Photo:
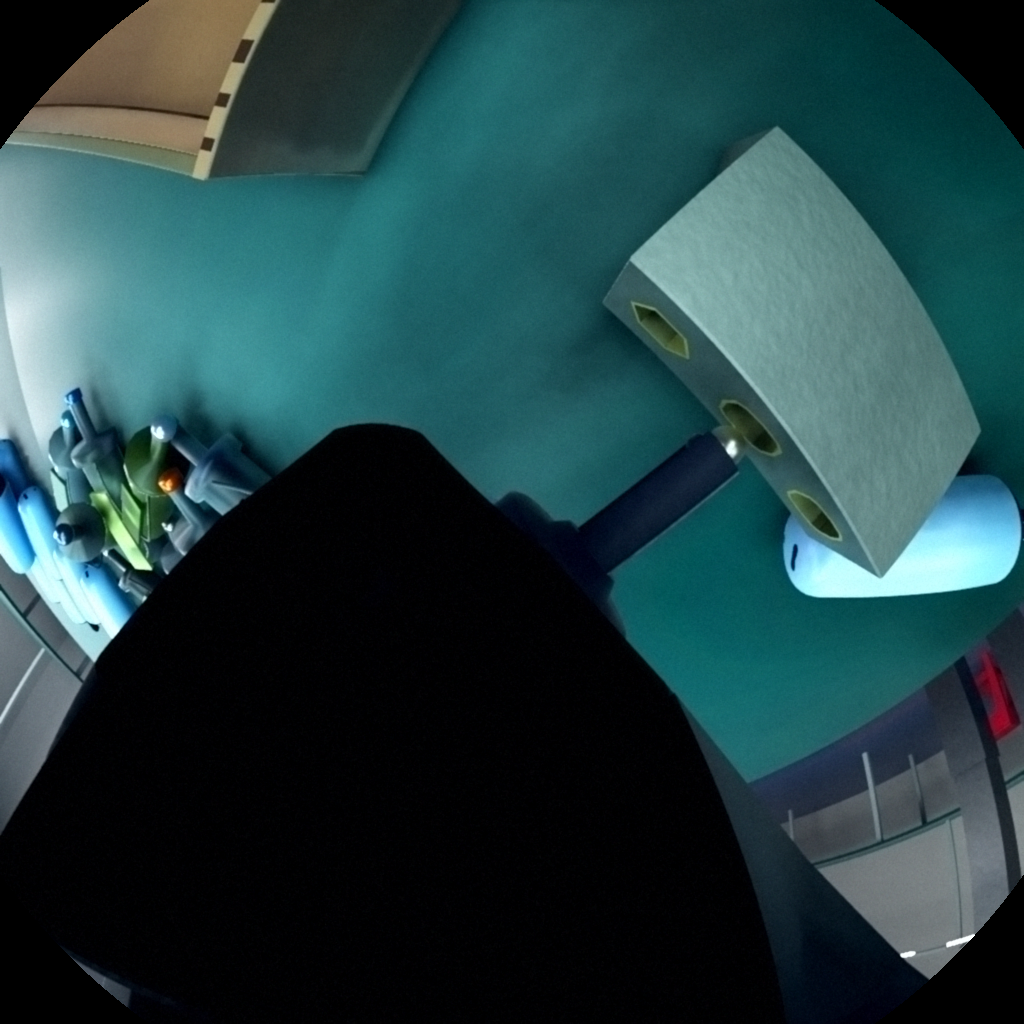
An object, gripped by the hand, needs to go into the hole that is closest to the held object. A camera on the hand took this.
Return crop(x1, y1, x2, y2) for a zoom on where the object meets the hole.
crop(580, 370, 800, 590)
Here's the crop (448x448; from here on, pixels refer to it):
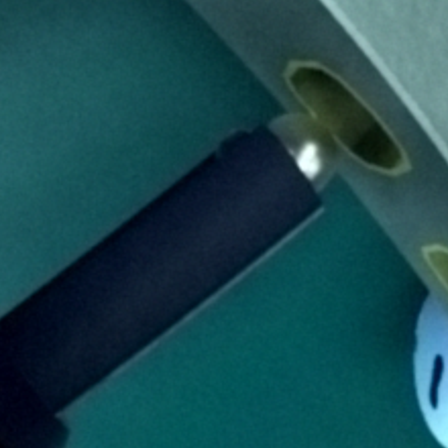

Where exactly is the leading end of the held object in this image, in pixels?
(327, 130)

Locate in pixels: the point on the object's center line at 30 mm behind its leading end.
(69, 334)

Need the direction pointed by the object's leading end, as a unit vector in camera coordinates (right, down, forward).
[0.77, -0.61, -0.20]

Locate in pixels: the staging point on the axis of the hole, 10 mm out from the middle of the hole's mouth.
(274, 196)

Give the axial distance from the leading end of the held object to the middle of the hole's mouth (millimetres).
2 mm

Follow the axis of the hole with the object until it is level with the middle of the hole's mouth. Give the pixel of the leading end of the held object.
(341, 114)

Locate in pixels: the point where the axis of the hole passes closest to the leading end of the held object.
(330, 134)

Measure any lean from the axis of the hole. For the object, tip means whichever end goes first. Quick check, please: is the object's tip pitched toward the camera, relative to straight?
No

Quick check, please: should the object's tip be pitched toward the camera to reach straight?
Yes
